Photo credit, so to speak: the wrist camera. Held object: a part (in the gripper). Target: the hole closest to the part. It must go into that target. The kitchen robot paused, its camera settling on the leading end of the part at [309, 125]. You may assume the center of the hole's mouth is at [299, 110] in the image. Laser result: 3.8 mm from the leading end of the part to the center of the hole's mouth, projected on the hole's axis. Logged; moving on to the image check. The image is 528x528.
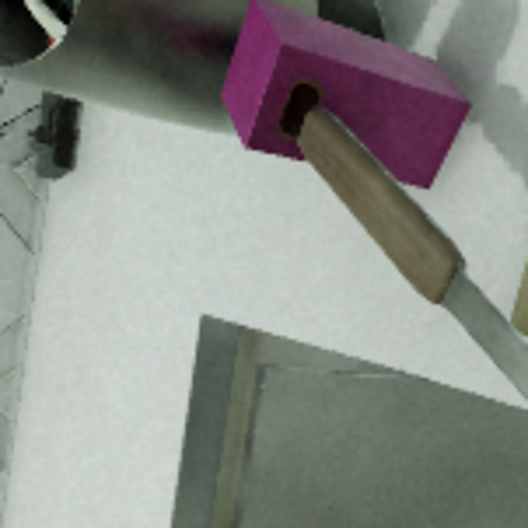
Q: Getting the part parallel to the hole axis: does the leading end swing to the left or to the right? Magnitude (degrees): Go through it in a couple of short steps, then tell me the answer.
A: Leading end at [309, 125]
50 mm back along its center line: [376, 198]
If it were straight, that would be at [354, 204]
The difference has a component of 22.1 px to the right
At about 3.08 px/mm, that's 22.1 / 3.08 = 7.2 mm
Its tail end leans asin(7.2 / 50) = 8° that way, so its leading end points to the left
Answer: Right, 8 deg

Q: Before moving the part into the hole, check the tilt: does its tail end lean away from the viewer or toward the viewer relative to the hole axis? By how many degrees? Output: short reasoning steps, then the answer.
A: If it were straight, the part would be seen about 34° from end-on
It's seen about 37° from end-on
Its tail end leans 37 - 34 = 3° away from the viewer, so its leading end points toward the viewer
Answer: Away, 3 deg

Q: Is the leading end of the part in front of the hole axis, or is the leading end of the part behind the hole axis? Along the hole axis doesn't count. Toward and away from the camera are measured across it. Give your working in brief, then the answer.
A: Leading end at [309, 125], hole at [299, 110]
Gap along the axis ≈ 3.8 mm
Pushed straight in, it lands at [306, 119]
Its miss has a component of 11.8 px away from the viewer
Scale that way ≈ 2.47 px/mm
Offset = 11.8 / 2.47 = 4.8 mm
Answer: Behind
